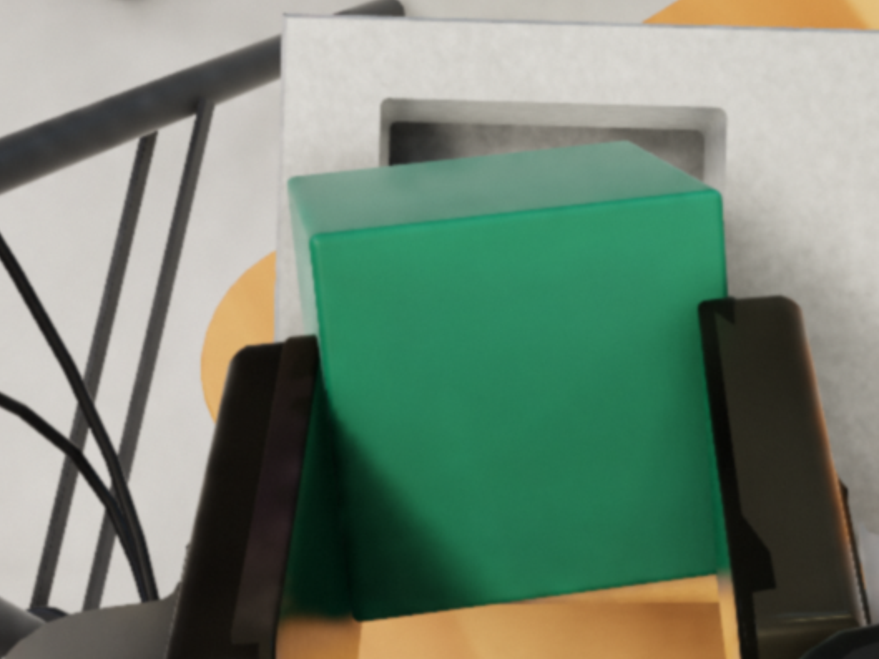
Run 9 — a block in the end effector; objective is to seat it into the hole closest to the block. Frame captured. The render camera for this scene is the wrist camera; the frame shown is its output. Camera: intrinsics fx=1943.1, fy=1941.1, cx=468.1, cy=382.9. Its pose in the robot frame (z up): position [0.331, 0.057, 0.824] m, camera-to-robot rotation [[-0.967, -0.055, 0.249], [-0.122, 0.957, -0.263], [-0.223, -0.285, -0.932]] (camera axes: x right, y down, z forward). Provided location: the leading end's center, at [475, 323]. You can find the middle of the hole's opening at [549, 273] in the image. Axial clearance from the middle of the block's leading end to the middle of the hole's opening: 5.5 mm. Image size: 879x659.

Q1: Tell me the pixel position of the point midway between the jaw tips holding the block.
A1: [524, 436]
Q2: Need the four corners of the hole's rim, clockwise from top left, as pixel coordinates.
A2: [380, 97], [728, 107], [718, 447], [371, 437]
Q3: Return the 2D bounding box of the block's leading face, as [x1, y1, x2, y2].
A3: [285, 138, 654, 504]
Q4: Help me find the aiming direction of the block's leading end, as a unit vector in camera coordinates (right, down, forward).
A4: [-0.14, -0.24, 0.96]
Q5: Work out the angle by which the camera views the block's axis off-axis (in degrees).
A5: 15°
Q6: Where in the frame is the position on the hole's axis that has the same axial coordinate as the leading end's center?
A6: [551, 270]
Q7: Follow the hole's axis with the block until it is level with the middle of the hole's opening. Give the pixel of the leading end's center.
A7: [475, 324]
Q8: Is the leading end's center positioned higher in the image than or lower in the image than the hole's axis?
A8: Lower
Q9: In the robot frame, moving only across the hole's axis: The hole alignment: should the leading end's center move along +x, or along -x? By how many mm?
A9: -x, 6.1 mm
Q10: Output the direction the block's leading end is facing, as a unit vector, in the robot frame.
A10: [0.39, -0.46, -0.80]
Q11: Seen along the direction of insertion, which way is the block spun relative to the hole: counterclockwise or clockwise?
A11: It's spun counterclockwise.
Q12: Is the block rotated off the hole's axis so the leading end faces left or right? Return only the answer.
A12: Left
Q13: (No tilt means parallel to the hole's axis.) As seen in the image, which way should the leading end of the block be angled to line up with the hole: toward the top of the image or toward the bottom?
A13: bottom
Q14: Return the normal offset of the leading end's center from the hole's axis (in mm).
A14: 8.0 mm
